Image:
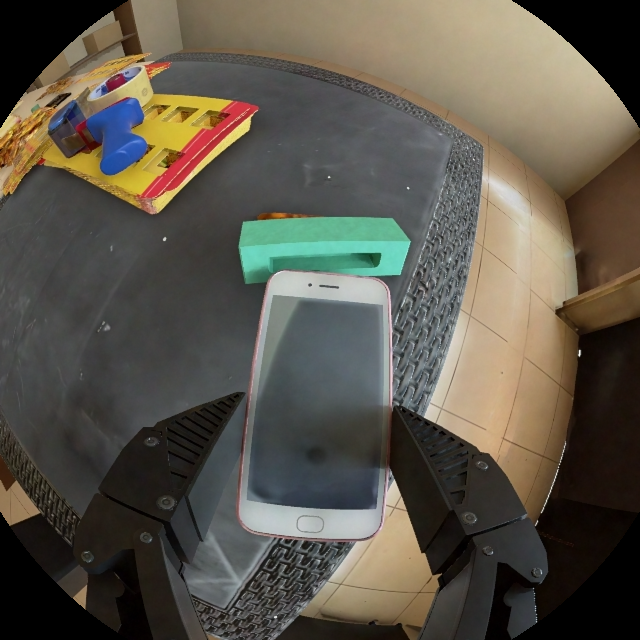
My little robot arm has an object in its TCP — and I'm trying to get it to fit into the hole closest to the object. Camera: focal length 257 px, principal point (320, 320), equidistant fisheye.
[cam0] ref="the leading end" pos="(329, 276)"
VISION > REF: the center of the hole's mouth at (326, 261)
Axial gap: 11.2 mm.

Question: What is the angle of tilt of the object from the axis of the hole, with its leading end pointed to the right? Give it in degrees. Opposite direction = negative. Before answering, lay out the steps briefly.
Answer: Leading end at (329, 276)
50 mm back along its center line: (323, 360)
If it were straight, that would be at (349, 347)
The difference has a component of 30.1 px to the left
At about 2.1 px/mm, that's 30.1 / 2.1 = 14.3 mm
Its rear end leans asin(14.3 / 50) = 17° that way, so its leading end points to the right
Answer: 17

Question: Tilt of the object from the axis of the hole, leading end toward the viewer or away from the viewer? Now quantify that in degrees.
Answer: toward, 13 degrees

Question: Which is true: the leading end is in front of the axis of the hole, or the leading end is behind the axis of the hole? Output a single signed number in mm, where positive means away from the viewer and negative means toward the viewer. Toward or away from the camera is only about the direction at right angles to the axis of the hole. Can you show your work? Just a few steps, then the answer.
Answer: Leading end at (329, 276), hole at (326, 261)
Gap along the axis ≈ 11.2 mm
Pushed straight in, it lands at (326, 264)
Its miss has a component of 2.9 px away from the viewer
Scale that way ≈ 1.28 px/mm
Offset = 2.9 / 1.28 = 2.3 mm
Answer: 2.3

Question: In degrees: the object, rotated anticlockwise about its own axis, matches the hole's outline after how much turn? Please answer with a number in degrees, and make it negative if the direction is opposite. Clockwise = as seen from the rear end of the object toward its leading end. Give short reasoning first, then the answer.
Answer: Across its leading end, its midline runs from (280, 272) to (378, 281)
Matched to the hole, that would run from (279, 271) to (378, 282)
So it's rolled about 1° anticlockwise
Answer: -1
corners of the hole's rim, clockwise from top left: (267, 257), (382, 252), (378, 267), (268, 273)
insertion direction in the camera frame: [-0.15, -0.75, 0.64]
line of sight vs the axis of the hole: 38 degrees
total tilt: 21 degrees
